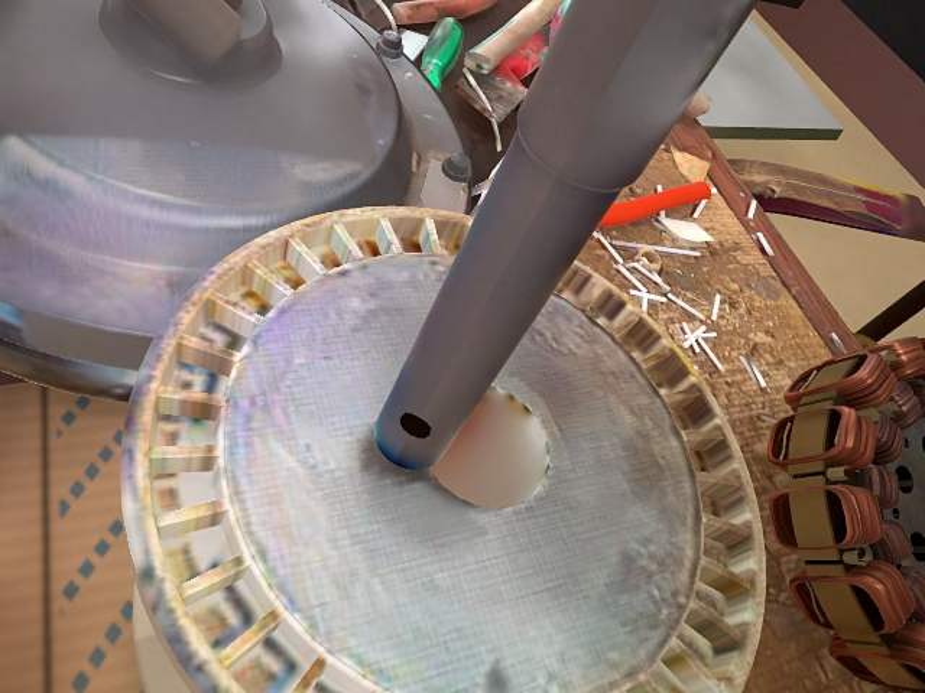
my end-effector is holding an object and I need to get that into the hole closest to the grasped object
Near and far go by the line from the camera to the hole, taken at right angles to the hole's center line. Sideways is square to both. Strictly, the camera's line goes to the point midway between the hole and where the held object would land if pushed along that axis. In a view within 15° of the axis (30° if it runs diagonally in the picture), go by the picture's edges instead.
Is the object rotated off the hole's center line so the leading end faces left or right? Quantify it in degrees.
Right, 1°
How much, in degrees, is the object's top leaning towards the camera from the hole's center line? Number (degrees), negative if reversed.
0
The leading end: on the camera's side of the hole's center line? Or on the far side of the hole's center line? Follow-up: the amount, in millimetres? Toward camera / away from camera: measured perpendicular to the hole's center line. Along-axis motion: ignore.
Camera's side, 9.2 mm
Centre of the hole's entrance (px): (485,441)
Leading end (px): (410,436)
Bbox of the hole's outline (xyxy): [417, 381, 549, 508]
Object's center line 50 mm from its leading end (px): (514,255)
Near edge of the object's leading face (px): (390,463)
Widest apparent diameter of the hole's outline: 142 px
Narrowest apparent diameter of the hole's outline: 114 px
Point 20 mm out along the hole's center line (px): (528,387)
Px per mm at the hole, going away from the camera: 4.2
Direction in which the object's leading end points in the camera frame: [-0.33, 0.58, 0.75]
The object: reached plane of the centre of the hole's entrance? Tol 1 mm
Yes
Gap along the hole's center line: 0.2 mm
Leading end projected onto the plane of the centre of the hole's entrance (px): (410,437)
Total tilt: 1°
